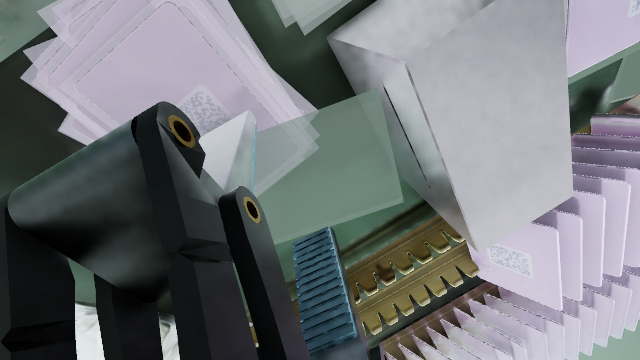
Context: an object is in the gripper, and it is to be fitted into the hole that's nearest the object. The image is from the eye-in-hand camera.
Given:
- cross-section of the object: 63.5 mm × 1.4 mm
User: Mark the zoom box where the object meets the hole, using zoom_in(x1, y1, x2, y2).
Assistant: zoom_in(170, 0, 510, 340)
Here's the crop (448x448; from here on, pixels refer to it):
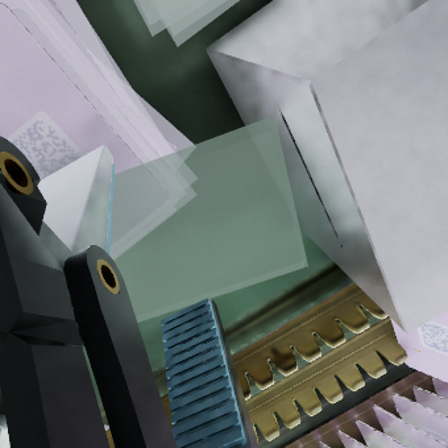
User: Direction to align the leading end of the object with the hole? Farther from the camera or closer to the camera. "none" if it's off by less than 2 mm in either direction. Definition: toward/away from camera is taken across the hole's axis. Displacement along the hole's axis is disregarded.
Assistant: closer
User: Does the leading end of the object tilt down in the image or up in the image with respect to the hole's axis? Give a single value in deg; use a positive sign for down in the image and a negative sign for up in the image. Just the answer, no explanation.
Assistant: 15
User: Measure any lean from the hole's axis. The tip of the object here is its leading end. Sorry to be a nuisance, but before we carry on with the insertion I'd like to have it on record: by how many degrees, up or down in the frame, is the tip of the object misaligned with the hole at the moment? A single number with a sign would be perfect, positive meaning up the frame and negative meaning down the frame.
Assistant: -15°
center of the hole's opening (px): (315, 188)
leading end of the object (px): (293, 200)
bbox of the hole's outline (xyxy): [278, 106, 343, 250]
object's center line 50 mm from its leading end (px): (161, 246)
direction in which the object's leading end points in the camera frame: [0.94, -0.33, -0.09]
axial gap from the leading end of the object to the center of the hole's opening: 7 mm
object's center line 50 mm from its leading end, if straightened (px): (176, 278)
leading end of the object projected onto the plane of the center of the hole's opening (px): (311, 188)
